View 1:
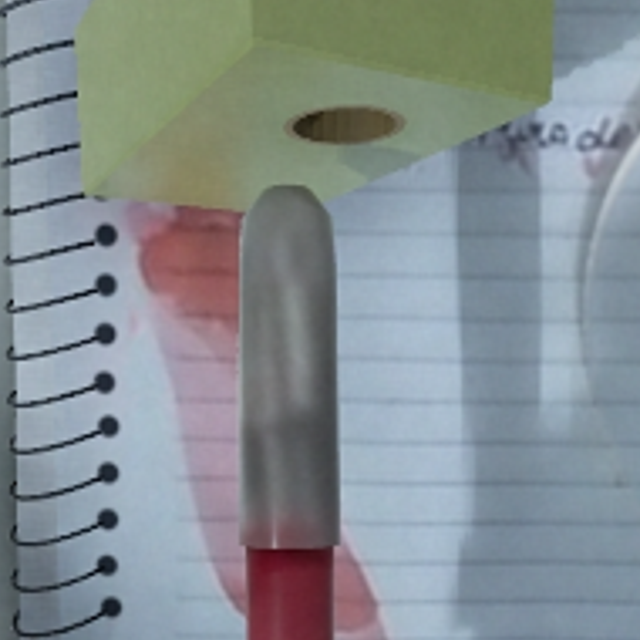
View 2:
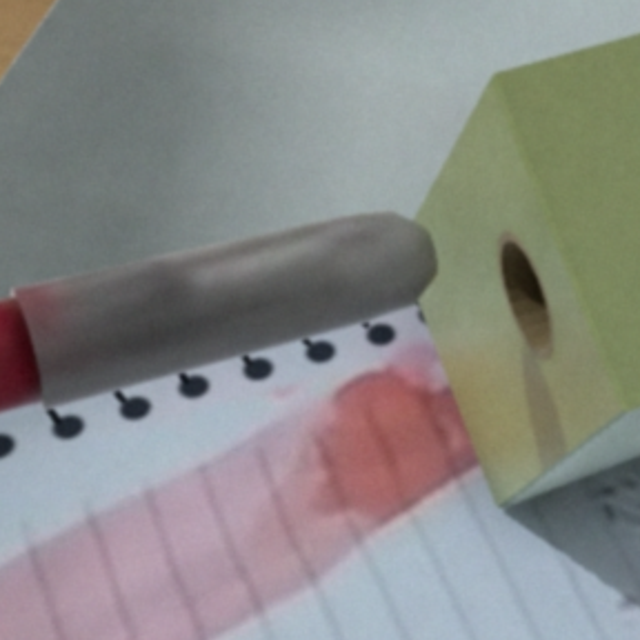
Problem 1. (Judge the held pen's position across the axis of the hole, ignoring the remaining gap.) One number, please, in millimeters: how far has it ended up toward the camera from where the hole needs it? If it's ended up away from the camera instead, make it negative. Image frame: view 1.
+4 mm
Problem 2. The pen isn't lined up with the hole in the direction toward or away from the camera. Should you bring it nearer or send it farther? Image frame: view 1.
Farther
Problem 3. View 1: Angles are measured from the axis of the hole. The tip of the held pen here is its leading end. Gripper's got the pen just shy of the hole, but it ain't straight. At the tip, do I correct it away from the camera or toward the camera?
Toward
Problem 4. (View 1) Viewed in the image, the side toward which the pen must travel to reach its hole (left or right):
Right
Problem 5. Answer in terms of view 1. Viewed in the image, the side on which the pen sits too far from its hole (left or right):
Left
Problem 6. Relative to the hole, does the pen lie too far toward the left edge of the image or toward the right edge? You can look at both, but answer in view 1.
It lies too far toward the left edge.
